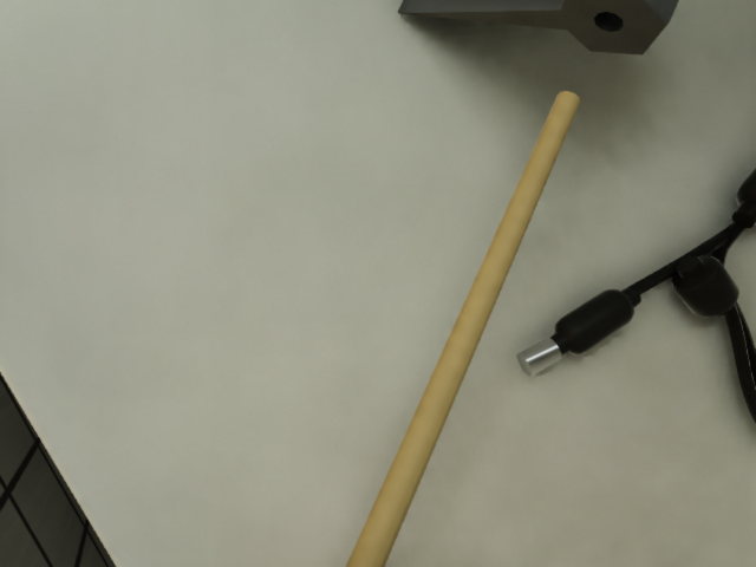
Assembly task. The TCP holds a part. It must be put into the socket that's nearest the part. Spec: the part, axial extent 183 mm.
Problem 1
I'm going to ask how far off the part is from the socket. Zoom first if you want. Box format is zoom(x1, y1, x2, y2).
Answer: zoom(430, 0, 710, 280)
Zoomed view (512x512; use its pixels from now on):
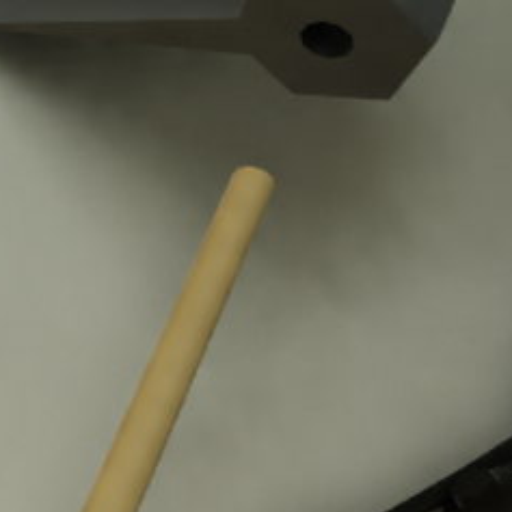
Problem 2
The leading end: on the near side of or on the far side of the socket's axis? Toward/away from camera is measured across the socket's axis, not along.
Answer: far side
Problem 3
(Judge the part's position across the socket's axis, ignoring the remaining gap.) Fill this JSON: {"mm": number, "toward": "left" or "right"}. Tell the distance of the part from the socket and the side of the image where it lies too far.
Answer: {"mm": 1.0, "toward": "left"}
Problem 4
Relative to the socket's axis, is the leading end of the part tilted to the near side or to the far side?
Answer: far side
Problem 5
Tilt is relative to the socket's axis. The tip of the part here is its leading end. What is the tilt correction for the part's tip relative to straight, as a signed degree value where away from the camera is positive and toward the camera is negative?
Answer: -5°
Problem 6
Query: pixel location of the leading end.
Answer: [253, 180]
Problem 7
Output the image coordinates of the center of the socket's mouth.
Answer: [326, 40]
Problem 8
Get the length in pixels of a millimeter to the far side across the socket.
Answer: 6.5
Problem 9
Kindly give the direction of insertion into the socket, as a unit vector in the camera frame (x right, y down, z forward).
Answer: [0.42, -0.90, 0.11]
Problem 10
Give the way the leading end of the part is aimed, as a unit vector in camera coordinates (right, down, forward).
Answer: [0.42, -0.88, 0.20]
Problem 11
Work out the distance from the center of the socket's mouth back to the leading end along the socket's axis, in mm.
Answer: 16.3 mm
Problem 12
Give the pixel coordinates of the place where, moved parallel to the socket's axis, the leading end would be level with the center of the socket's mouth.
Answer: [314, 43]
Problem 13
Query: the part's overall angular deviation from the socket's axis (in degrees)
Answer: 5°
